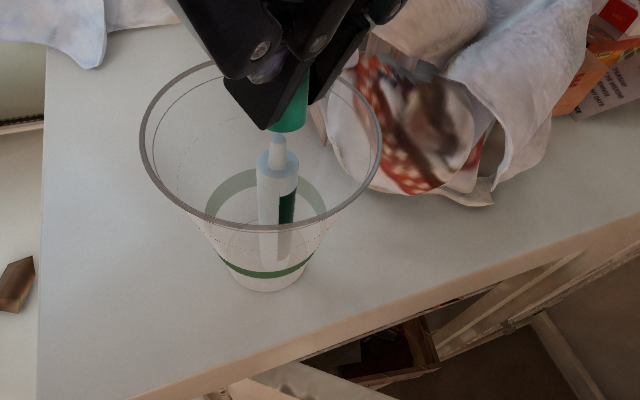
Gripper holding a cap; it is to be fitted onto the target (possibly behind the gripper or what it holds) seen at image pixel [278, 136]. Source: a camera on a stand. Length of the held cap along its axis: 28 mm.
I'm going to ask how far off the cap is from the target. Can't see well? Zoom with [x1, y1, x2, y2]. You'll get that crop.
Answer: [240, 70, 340, 170]
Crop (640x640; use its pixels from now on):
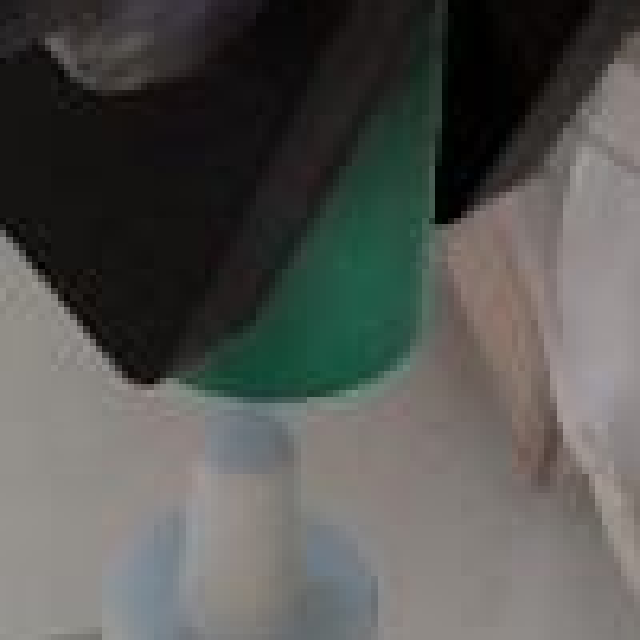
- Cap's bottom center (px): [273, 322]
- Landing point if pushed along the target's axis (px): [269, 436]

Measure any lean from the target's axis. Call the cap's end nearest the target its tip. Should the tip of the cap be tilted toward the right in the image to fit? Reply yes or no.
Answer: no

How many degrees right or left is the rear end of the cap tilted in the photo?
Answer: 4° left.
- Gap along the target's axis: 9.3 mm

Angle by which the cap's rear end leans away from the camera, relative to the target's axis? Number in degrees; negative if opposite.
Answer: 13

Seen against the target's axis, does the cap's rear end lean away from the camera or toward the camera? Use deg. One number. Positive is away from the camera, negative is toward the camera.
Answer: 13
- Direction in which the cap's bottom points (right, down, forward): [-0.04, 0.74, 0.67]

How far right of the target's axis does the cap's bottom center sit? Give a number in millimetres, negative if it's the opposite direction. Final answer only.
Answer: 1.4

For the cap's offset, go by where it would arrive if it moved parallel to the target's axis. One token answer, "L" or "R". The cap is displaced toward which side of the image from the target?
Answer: R
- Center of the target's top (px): [245, 427]
